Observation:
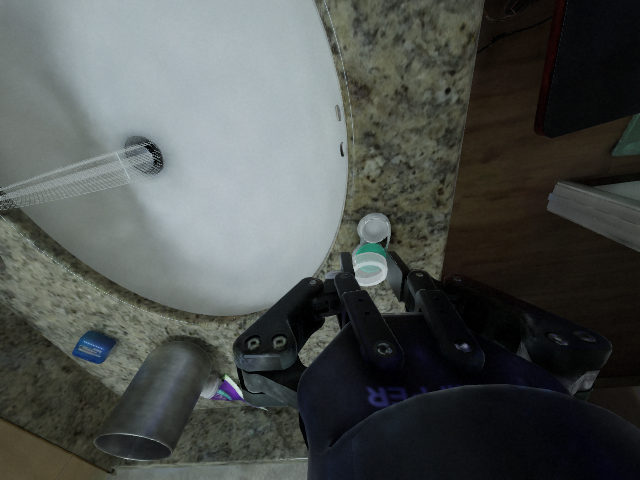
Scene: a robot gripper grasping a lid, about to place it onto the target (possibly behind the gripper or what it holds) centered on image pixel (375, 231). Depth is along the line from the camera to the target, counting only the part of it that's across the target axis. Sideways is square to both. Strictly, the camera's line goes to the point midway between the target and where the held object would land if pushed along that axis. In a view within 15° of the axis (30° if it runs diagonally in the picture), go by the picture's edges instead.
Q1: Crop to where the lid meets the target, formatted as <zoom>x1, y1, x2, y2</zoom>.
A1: <zoom>310, 210, 420, 320</zoom>
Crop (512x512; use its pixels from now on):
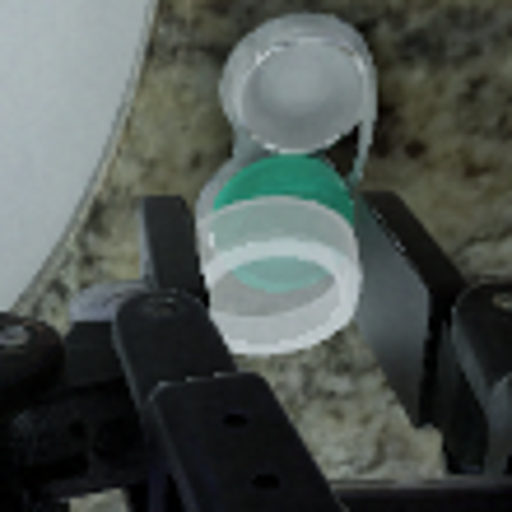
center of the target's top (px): [302, 97]
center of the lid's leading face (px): [263, 261]
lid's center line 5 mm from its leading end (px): [268, 284]
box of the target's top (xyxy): [235, 37, 369, 154]
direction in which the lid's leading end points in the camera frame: [0.00, -0.66, 0.75]
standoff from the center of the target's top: 43.9 mm
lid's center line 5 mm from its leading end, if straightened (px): [268, 280]
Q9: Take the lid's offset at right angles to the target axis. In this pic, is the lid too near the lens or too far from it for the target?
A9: Too far
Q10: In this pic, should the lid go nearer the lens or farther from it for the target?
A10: Nearer
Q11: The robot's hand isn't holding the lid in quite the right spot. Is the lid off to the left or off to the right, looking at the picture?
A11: It's off to the left.
